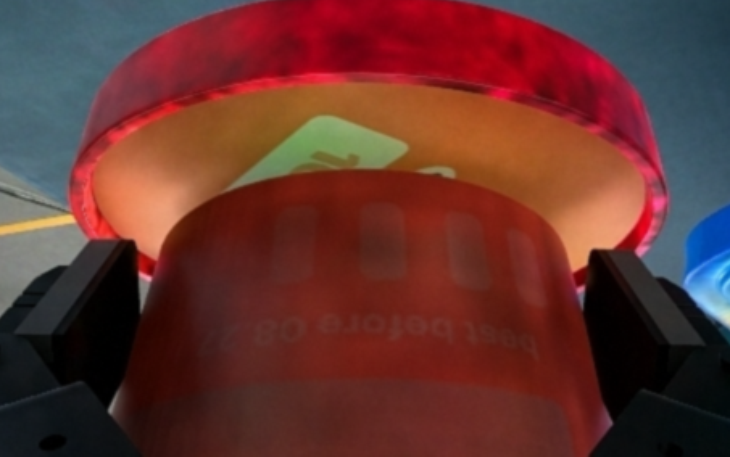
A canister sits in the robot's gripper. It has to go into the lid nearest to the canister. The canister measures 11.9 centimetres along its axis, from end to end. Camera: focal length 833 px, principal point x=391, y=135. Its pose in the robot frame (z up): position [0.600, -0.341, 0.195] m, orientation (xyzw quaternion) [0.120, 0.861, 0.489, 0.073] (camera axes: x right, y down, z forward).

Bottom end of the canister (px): x=364, y=270
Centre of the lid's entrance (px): x=369, y=237
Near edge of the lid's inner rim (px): x=374, y=82
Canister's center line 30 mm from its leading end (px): x=363, y=415
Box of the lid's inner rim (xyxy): [83, 82, 647, 323]
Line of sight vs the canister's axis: 65°
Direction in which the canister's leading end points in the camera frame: [-0.01, -0.83, 0.56]
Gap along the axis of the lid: 3.2 mm
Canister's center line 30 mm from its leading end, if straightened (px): x=361, y=418
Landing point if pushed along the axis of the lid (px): x=365, y=256

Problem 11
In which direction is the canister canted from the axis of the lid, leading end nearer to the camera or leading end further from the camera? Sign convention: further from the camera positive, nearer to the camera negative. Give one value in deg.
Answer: +4

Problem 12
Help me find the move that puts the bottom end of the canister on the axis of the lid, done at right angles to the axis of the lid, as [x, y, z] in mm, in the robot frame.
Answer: [-3.9, -9.2, 0.0]

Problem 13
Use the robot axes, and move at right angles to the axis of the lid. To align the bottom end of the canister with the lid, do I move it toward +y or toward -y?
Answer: -y

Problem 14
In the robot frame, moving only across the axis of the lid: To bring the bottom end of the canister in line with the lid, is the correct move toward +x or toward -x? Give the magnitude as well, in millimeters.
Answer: -x, 3.9 mm

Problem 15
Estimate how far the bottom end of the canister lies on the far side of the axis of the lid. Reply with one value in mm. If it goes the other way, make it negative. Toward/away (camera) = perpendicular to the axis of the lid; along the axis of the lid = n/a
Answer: +9.9

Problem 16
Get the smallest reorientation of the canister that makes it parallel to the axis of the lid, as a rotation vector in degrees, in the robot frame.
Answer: [-3, 2, 0]
